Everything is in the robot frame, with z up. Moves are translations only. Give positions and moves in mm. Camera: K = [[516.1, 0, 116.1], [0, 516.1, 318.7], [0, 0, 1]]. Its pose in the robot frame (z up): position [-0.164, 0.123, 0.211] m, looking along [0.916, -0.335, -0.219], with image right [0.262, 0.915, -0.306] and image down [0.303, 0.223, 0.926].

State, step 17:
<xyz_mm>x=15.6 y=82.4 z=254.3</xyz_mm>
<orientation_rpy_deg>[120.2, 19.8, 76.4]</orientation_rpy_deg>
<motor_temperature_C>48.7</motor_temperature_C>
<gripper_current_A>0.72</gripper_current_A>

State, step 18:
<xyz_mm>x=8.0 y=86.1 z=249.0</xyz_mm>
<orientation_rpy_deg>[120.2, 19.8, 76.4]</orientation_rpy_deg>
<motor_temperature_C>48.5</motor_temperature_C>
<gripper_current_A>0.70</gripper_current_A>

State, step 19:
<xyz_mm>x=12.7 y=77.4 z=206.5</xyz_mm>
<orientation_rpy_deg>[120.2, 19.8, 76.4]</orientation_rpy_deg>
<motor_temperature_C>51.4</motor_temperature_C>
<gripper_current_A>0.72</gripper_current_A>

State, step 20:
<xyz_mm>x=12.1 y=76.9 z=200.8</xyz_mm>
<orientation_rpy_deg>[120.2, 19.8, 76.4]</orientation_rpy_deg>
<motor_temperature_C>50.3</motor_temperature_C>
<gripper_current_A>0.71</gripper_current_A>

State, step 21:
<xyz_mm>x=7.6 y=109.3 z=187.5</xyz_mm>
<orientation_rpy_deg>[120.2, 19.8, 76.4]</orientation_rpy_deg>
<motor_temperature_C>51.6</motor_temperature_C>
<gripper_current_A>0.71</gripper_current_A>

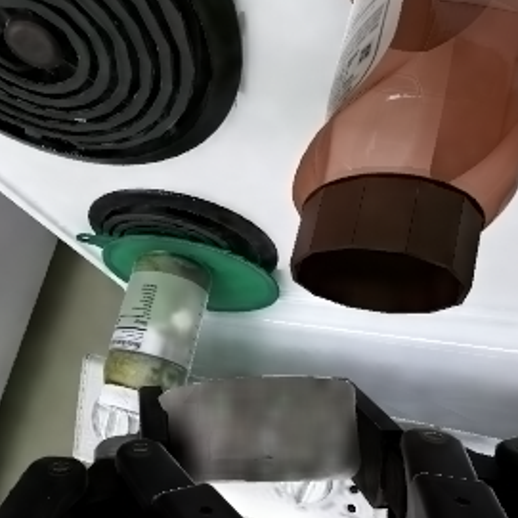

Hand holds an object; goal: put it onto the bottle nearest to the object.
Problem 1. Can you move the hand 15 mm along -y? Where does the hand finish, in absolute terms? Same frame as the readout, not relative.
x=7.6 y=94.3 z=187.5
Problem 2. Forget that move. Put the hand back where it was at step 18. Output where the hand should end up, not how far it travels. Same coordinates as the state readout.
x=8.0 y=86.1 z=249.0
